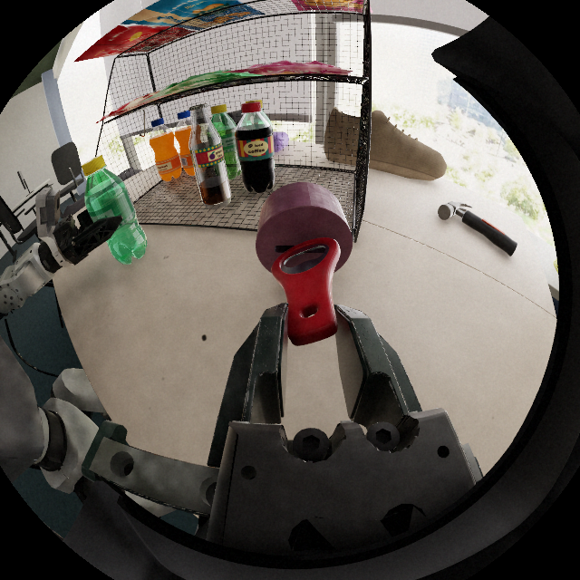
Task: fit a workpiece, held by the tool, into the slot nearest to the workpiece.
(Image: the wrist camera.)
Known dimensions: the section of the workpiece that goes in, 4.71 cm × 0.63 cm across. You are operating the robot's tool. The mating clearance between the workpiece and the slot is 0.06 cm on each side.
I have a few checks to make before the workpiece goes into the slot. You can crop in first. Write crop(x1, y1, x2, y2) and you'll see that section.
crop(160, 190, 410, 440)
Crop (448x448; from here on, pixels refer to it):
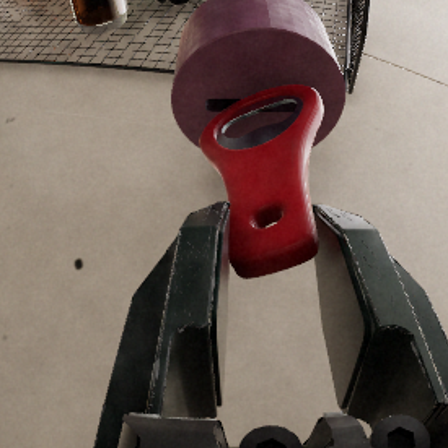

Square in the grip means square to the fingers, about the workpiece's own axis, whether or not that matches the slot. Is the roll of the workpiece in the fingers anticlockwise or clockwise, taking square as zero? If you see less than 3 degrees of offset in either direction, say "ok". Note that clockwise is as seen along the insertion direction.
anticlockwise

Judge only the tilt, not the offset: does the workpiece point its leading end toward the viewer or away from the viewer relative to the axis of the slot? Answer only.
away

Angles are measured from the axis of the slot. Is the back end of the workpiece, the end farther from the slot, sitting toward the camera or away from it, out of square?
Toward the camera

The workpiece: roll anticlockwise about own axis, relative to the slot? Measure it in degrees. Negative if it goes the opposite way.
25

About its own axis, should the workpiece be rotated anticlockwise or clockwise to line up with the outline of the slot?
clockwise

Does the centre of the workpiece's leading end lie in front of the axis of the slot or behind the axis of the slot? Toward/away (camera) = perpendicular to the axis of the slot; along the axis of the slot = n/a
in front

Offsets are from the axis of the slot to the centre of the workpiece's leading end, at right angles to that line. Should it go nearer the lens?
No
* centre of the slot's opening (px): (259, 105)
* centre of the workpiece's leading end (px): (257, 97)
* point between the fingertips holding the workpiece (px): (270, 212)
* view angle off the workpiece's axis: 21 degrees
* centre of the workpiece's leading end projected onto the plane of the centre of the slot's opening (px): (256, 86)
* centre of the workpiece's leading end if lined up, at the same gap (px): (260, 116)
